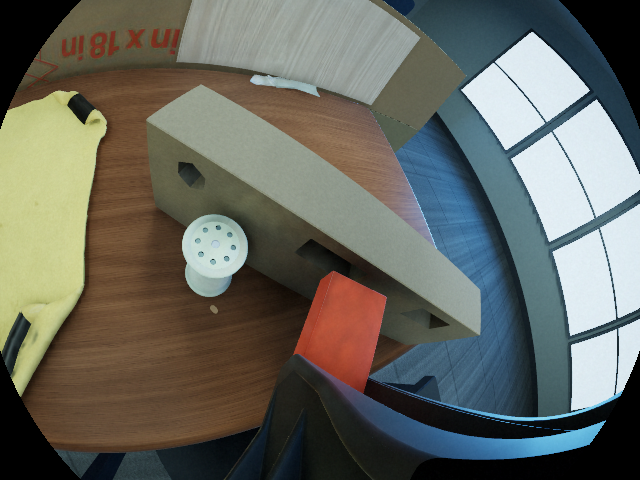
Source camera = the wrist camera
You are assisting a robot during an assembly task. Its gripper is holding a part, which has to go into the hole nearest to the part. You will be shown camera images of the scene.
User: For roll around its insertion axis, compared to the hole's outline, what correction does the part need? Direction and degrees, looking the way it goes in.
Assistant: Clockwise 8°
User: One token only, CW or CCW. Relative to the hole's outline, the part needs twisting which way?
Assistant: CW
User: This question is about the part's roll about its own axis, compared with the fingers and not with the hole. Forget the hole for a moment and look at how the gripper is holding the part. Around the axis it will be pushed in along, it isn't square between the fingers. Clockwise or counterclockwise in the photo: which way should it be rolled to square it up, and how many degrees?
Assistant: clockwise, 5 degrees
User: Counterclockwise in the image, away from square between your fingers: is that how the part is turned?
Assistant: Yes
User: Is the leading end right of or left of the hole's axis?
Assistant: Right
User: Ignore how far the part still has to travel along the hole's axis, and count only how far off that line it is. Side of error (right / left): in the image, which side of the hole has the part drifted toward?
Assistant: Right
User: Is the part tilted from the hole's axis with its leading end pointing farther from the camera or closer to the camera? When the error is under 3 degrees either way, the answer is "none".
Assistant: none
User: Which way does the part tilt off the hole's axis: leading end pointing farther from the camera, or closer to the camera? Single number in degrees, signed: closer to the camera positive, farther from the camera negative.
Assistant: 0
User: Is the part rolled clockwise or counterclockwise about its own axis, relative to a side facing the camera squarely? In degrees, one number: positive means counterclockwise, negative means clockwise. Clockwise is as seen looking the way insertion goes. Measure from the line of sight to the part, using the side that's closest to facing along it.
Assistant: -25
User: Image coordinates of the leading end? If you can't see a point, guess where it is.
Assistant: (353, 288)
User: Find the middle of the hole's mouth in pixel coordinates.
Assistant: (330, 263)
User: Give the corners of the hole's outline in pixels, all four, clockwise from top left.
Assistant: (293, 252), (311, 238), (368, 274), (346, 283)
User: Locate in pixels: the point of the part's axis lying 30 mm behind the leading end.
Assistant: (334, 352)
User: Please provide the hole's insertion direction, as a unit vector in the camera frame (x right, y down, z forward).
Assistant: [0.30, -0.77, 0.56]
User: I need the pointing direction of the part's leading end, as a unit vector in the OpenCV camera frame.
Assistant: [0.31, -0.77, 0.56]
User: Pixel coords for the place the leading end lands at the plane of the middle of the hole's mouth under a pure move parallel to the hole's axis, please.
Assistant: (358, 270)
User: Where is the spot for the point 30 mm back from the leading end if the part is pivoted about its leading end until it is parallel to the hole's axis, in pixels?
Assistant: (335, 352)
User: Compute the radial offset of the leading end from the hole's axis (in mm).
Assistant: 13.5 mm
